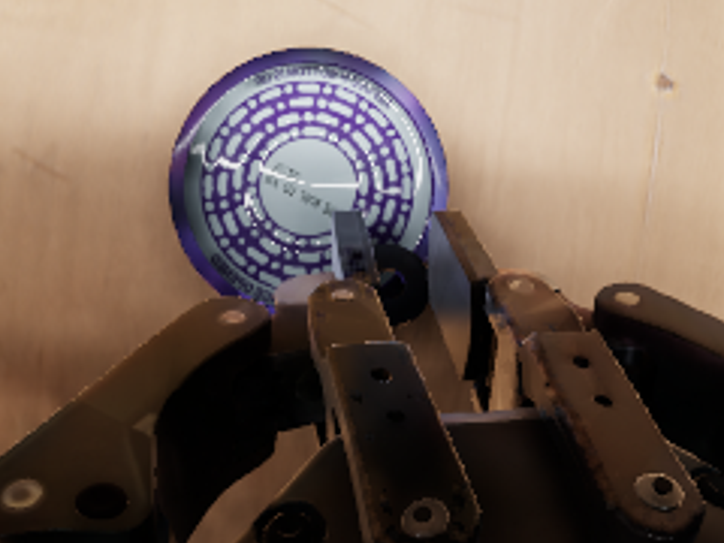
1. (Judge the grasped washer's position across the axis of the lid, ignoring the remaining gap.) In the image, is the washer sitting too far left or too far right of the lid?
Right
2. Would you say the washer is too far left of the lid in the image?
No
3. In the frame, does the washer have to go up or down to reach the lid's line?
It has to go up in the frame.
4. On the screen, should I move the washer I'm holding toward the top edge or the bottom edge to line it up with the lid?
top
